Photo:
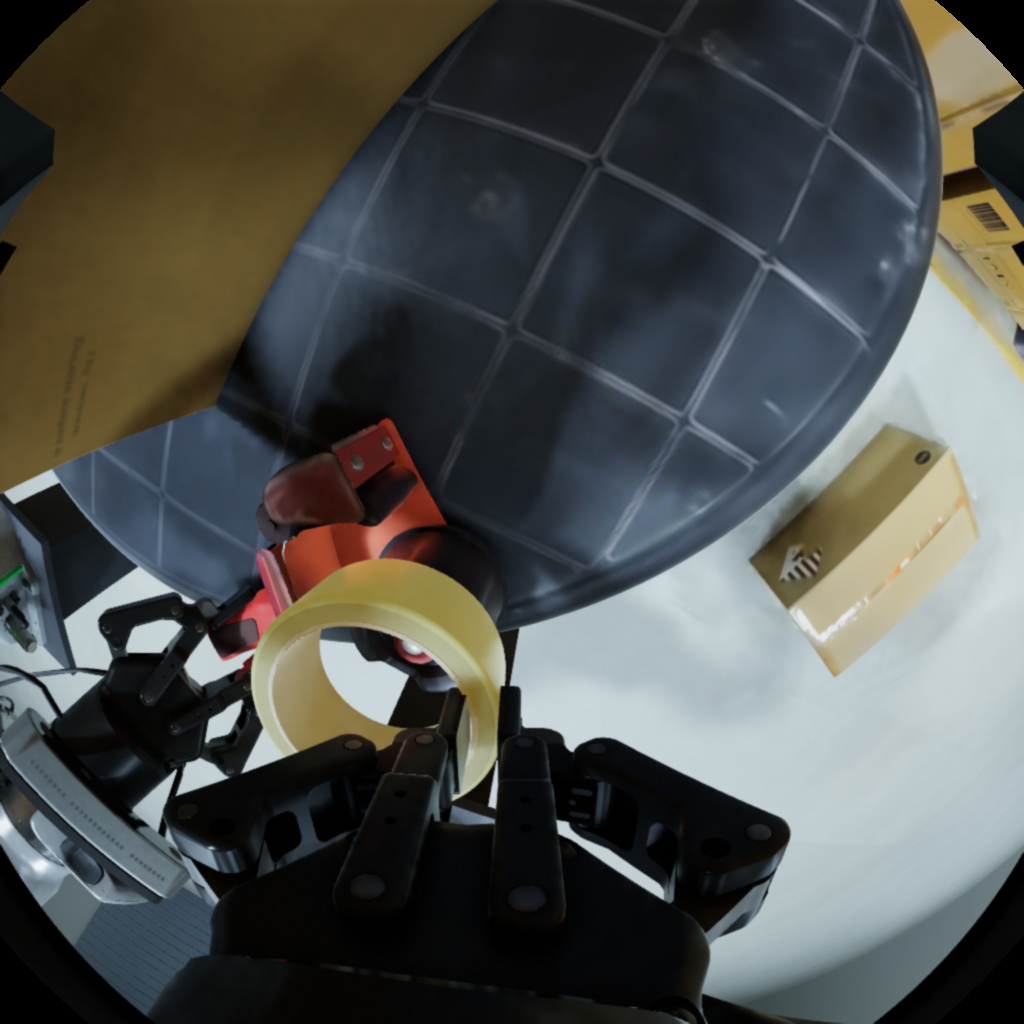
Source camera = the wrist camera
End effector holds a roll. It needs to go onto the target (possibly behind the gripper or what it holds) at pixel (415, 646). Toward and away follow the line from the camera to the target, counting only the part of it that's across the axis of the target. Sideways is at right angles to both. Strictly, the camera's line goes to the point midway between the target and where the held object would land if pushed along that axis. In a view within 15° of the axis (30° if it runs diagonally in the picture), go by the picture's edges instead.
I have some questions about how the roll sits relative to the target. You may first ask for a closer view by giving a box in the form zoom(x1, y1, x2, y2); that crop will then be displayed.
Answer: zoom(240, 470, 580, 810)
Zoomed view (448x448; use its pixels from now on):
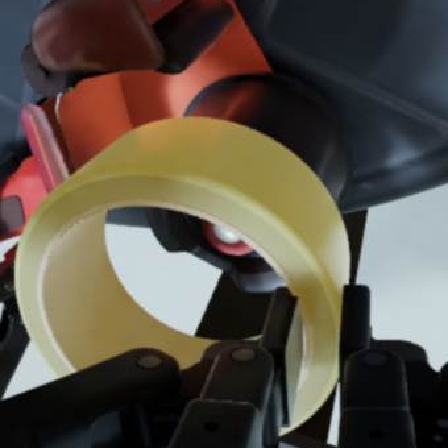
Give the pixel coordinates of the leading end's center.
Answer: (207, 251)
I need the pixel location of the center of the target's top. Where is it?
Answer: (230, 232)
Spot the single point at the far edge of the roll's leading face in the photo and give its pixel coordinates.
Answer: (162, 345)
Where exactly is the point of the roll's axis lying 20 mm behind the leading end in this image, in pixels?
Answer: (192, 280)
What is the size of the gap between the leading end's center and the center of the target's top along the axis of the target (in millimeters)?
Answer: 17.2
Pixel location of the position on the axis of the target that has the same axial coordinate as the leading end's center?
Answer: (216, 262)
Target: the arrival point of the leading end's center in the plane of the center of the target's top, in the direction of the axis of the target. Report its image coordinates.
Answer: (221, 222)
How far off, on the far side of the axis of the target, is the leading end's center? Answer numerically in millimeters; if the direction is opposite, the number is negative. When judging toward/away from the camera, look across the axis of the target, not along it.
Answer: -2.6
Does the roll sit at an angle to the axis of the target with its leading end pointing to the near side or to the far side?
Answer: Far side
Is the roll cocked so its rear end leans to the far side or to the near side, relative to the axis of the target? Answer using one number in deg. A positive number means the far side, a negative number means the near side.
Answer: -13
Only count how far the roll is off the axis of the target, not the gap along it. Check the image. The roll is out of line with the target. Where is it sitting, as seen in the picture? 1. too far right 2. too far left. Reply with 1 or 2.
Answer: 2
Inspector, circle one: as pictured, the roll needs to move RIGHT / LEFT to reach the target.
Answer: Right
